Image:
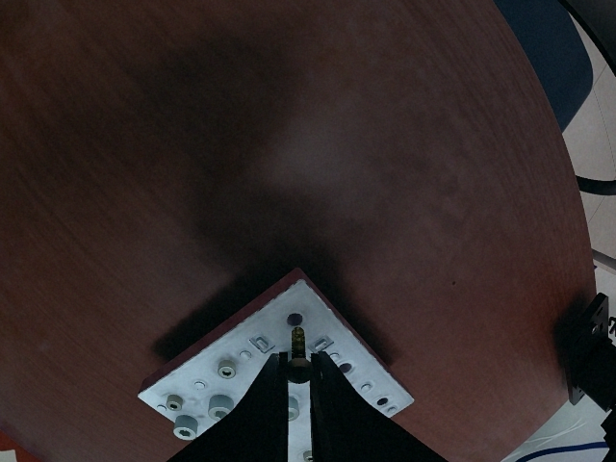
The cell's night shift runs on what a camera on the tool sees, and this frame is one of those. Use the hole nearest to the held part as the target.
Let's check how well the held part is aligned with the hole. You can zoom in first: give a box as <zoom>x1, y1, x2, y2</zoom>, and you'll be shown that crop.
<zoom>240, 280, 360, 400</zoom>
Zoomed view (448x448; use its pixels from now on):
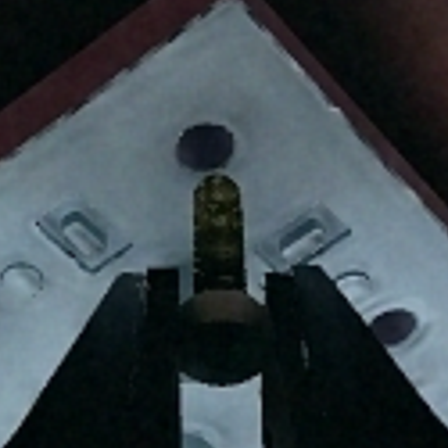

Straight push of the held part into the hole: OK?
Not yet. Tilt the held part's rear end 6° to the right, pivoting on its leading end. Move the held part 2.7 mm away from the viewer. Then guide it straight in.

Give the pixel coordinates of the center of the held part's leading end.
[216, 187]

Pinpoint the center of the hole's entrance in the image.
[205, 149]

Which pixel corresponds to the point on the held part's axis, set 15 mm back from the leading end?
[219, 283]

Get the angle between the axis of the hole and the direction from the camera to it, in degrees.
34

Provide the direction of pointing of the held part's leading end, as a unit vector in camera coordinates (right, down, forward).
[-0.05, -0.30, 0.95]

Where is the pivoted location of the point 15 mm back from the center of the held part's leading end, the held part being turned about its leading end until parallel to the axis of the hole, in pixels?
[237, 280]

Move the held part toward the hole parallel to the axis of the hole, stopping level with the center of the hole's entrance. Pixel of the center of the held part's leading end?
[203, 129]
